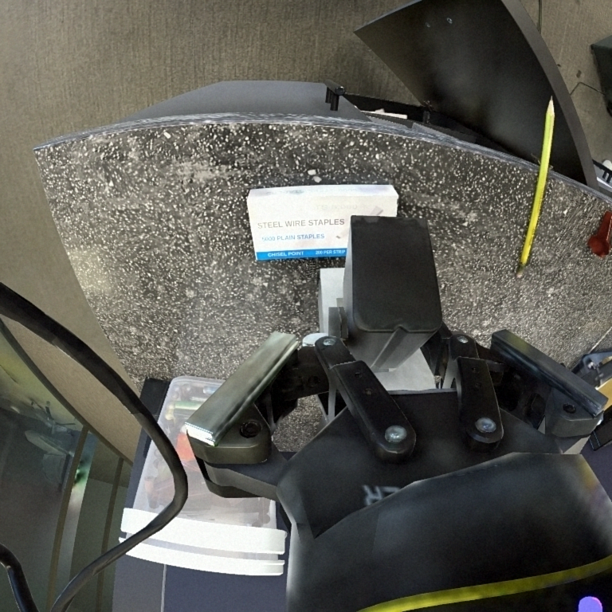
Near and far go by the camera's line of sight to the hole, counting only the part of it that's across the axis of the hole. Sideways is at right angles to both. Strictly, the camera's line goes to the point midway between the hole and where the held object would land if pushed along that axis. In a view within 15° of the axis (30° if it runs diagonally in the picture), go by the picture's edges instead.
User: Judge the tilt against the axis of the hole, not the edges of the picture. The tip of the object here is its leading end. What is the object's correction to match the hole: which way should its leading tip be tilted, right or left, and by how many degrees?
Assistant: Right, 3 degrees
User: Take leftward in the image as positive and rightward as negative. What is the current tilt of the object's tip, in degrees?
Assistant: 3°
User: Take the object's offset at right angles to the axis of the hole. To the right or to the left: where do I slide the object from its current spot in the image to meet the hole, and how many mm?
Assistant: To the left, 2.2 mm
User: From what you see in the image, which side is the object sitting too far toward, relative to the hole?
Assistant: The right
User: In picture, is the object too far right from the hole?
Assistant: Yes
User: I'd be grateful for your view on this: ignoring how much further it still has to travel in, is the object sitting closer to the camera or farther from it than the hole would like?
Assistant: closer
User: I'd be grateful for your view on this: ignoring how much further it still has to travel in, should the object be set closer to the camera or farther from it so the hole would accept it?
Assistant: farther
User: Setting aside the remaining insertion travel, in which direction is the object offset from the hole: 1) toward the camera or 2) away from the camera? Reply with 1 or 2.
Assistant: 1
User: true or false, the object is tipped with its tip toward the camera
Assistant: false
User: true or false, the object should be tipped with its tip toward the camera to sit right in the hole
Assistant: true
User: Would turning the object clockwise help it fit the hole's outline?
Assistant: No.
